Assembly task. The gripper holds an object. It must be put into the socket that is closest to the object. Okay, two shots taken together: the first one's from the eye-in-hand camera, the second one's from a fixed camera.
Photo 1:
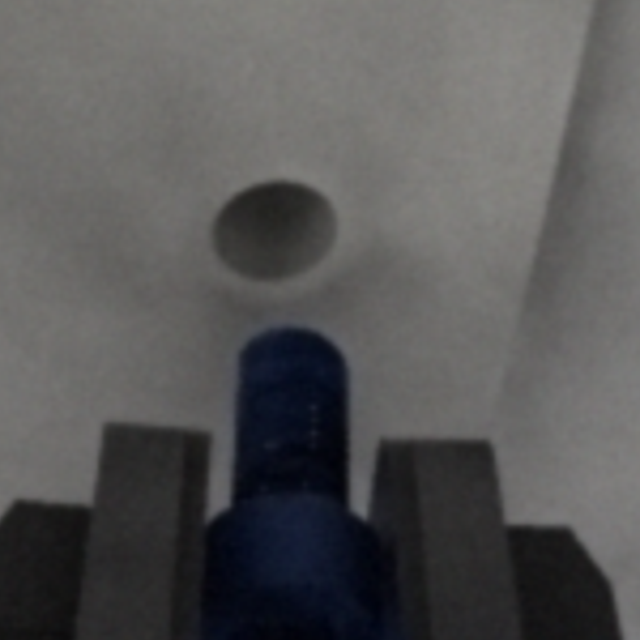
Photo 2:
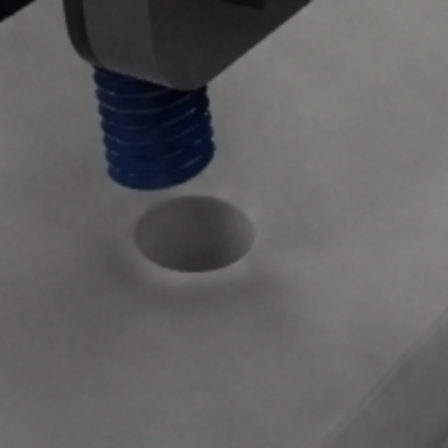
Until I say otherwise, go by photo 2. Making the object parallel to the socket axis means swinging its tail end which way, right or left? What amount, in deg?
right, 7°
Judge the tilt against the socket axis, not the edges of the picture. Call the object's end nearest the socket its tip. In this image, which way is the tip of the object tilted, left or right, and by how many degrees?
Right, 7 degrees
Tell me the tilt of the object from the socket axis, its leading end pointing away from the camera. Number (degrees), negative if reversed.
-5
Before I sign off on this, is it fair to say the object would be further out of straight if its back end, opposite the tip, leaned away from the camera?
Yes
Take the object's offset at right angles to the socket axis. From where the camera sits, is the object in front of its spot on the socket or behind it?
in front
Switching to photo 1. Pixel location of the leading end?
(293, 365)
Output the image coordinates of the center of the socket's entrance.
(275, 233)
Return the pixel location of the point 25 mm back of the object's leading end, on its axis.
(287, 630)
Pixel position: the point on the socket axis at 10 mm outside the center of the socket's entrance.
(293, 320)
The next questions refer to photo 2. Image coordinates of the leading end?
(162, 163)
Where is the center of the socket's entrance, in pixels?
(195, 230)
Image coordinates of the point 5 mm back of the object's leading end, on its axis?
(153, 102)
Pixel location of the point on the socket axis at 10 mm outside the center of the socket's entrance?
(196, 121)
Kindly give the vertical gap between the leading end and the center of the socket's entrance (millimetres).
9.3 mm
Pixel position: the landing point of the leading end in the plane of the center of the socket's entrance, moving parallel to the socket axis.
(162, 266)
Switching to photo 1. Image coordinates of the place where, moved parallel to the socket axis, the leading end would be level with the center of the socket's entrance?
(277, 284)
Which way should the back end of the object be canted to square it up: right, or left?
It should be canted right.
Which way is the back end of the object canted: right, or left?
It's canted left.
